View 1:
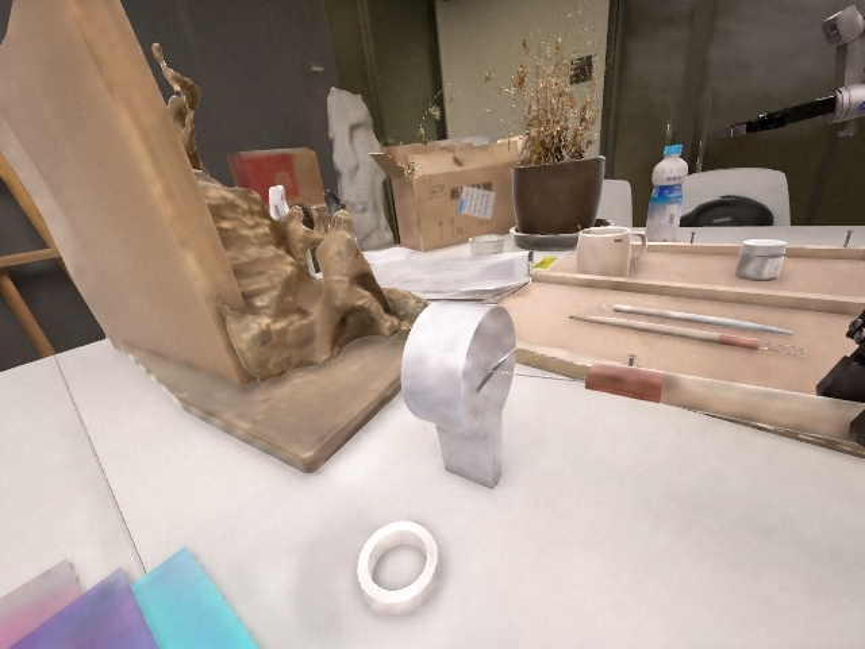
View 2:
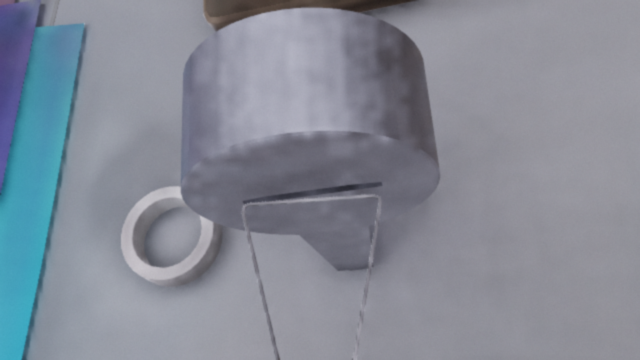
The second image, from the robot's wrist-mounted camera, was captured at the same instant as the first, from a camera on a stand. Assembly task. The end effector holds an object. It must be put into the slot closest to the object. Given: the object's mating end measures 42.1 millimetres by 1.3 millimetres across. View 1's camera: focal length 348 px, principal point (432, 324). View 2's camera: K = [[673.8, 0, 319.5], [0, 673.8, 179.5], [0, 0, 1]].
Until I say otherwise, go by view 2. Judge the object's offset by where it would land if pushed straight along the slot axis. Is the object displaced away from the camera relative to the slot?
No

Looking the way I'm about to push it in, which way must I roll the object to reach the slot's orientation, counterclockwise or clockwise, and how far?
Counterclockwise, 8°.

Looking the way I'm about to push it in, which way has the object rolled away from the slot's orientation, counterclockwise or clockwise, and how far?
Clockwise, 8°.

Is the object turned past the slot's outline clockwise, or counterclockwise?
clockwise
